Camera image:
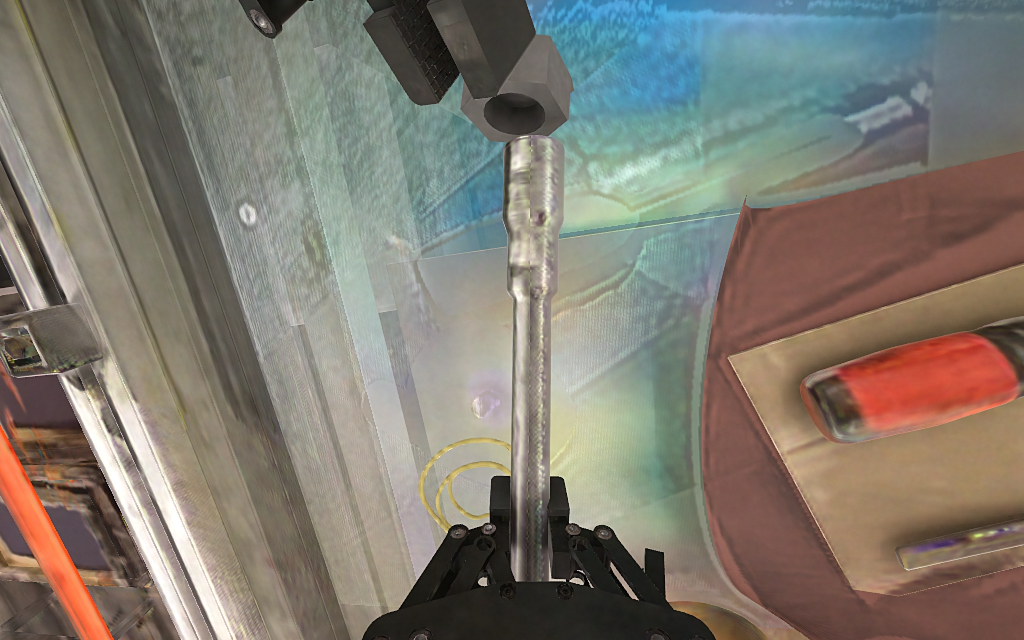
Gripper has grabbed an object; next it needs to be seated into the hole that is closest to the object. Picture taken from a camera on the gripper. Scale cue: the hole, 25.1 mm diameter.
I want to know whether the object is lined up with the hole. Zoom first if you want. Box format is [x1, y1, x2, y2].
[370, 0, 780, 410]
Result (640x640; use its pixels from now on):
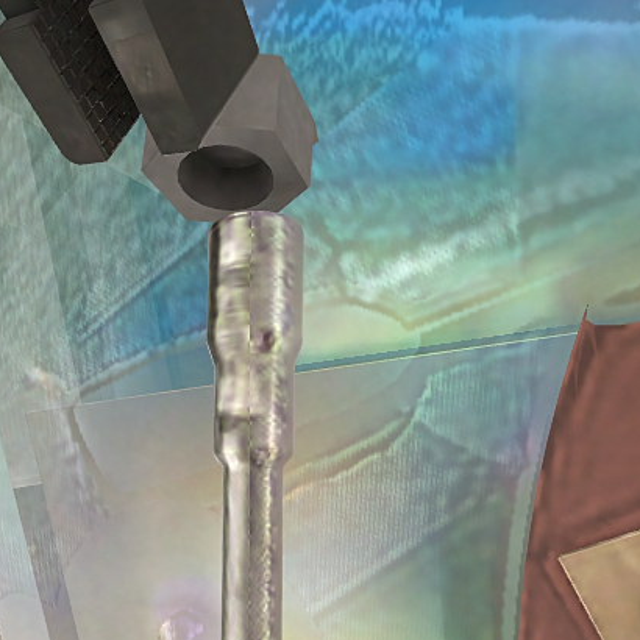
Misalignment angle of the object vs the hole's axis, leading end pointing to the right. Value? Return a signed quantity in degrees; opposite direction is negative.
-4
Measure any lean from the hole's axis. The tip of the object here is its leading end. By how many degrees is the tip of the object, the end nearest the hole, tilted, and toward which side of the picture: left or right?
4° to the left
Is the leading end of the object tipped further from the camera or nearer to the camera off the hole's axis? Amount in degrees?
Nearer, 8°
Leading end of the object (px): (255, 232)
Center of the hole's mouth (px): (225, 180)
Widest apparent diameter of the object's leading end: 96 px
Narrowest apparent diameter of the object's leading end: 44 px
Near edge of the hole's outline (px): (227, 145)
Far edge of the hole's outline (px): (223, 210)
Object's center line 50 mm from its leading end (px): (253, 429)
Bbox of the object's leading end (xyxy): [208, 208, 304, 252]
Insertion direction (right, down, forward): [0.09, -0.98, 0.19]
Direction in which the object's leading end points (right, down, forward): [0.01, -1.00, 0.06]
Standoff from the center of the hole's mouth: 16 mm
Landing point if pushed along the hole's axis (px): (260, 177)
